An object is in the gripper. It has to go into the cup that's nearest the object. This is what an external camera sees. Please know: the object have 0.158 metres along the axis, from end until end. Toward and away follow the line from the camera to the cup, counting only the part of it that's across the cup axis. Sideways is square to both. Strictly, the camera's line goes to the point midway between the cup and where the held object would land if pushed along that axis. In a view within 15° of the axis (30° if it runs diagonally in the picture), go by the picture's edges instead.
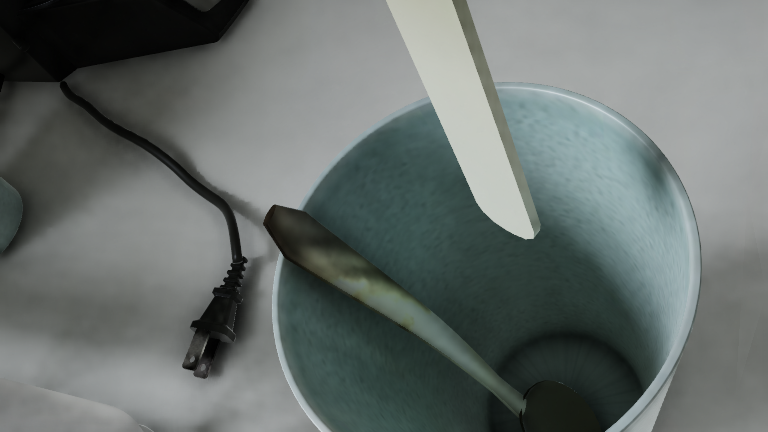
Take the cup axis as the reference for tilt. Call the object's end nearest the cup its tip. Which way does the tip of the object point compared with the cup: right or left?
Left
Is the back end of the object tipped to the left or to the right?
right
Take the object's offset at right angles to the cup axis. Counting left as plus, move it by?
12 mm
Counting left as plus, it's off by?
-12 mm
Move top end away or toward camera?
toward
